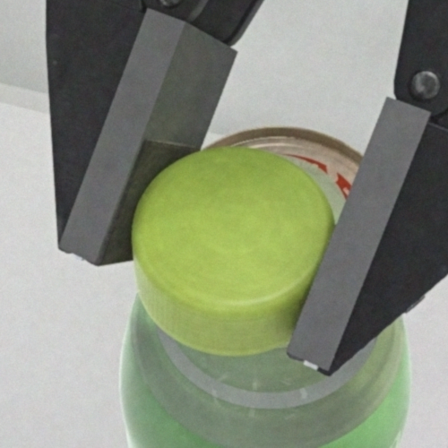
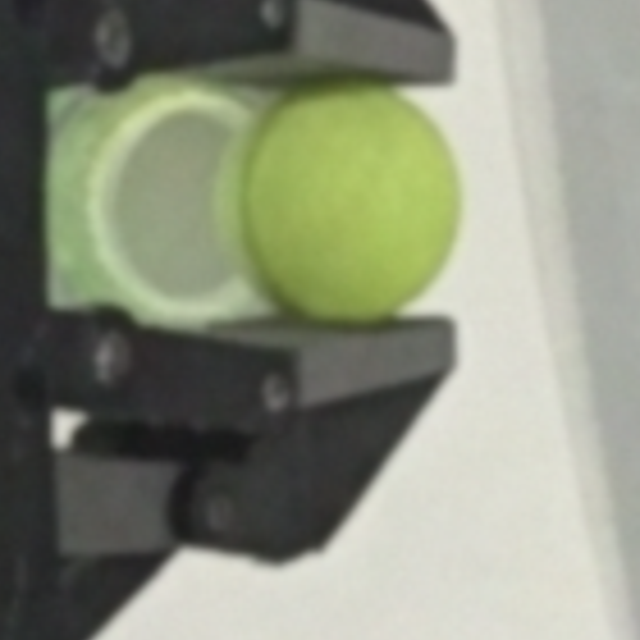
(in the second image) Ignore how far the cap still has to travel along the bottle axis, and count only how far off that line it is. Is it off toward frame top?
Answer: Yes
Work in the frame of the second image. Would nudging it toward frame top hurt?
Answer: Yes
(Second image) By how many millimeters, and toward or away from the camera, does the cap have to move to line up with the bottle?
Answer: 14 mm toward the camera.
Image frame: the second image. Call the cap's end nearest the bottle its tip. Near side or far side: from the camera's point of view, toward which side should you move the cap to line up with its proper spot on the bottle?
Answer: Near side
